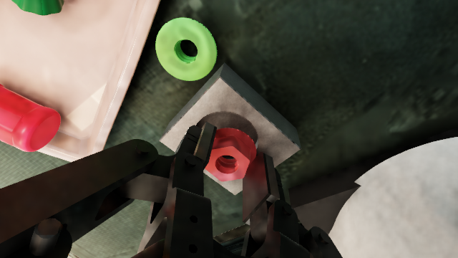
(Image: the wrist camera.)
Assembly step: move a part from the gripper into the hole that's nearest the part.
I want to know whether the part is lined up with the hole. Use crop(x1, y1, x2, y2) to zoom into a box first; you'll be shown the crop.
crop(170, 70, 300, 200)
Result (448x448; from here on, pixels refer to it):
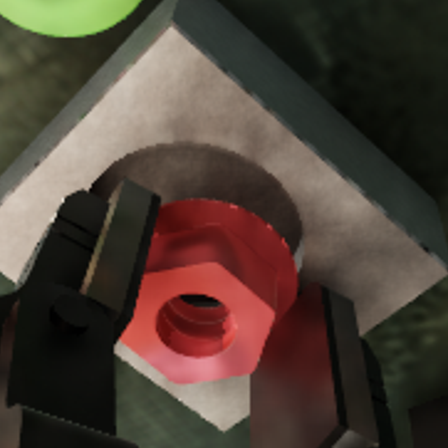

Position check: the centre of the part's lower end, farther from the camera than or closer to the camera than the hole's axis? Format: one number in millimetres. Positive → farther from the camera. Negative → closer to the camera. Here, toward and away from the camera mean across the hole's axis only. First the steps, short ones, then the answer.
Leading end at (202, 279), hole at (190, 242)
Gap along the axis ≈ 1.0 mm
Pushed straight in, it lands at (203, 276)
Its miss has a component of 30.8 px farther from the camera
Scale that way ≈ 4.63 px/mm
Offset = 30.8 / 4.63 = 6.7 mm
Answer: 6.7

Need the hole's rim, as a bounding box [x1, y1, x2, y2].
[78, 142, 304, 330]

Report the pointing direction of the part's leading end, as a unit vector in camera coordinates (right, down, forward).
[0.09, -0.51, 0.86]

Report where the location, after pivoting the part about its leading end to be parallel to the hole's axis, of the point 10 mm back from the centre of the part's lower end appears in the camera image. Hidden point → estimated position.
(197, 315)

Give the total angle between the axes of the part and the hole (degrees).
2 degrees
